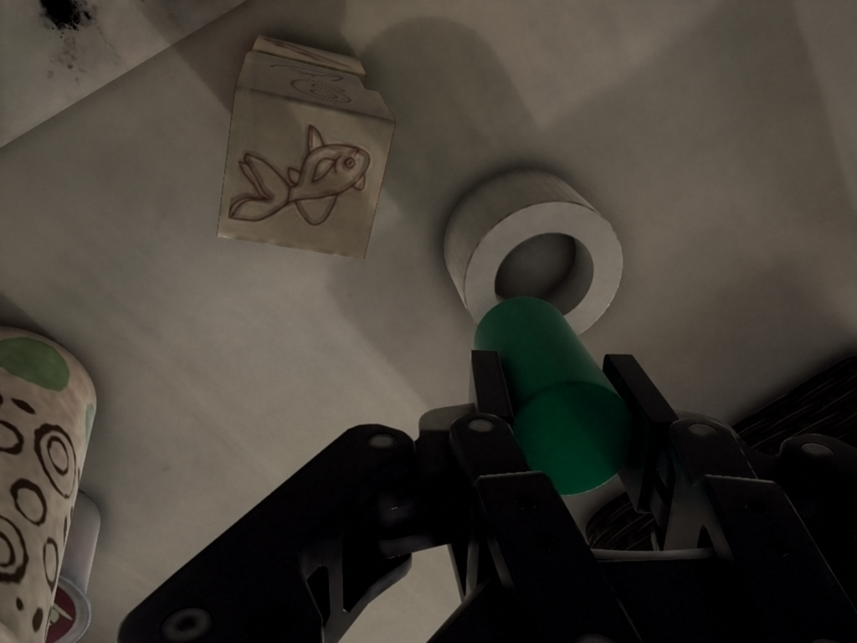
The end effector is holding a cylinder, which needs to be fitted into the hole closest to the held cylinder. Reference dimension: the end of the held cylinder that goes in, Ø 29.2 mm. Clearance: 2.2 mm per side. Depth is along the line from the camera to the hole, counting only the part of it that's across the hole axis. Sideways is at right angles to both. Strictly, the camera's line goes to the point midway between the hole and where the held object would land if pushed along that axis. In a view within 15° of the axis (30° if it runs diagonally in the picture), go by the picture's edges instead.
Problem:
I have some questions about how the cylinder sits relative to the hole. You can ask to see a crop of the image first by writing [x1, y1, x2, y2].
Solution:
[300, 130, 700, 530]
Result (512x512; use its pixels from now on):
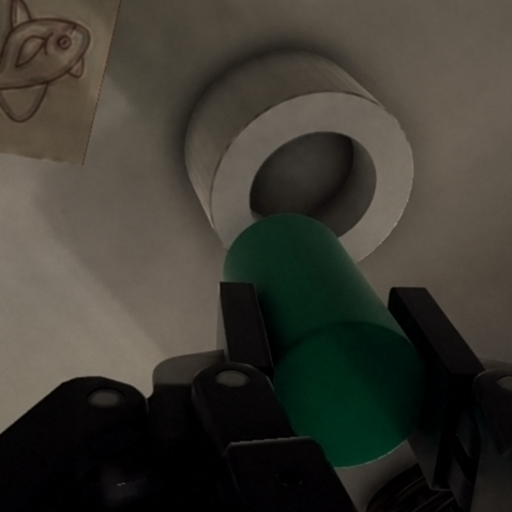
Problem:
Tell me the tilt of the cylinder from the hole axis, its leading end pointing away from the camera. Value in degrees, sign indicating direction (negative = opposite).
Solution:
+13
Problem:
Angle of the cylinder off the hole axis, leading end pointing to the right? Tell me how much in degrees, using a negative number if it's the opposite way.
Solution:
+2
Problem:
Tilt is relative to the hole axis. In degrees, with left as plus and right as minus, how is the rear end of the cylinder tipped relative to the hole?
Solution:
+2°
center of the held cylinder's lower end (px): (283, 270)
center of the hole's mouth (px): (313, 191)
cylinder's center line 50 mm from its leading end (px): (327, 373)
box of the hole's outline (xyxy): [249, 131, 376, 248]
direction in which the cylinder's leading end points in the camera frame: [-0.03, -0.35, 0.94]
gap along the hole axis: 21.3 mm
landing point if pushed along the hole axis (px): (259, 227)
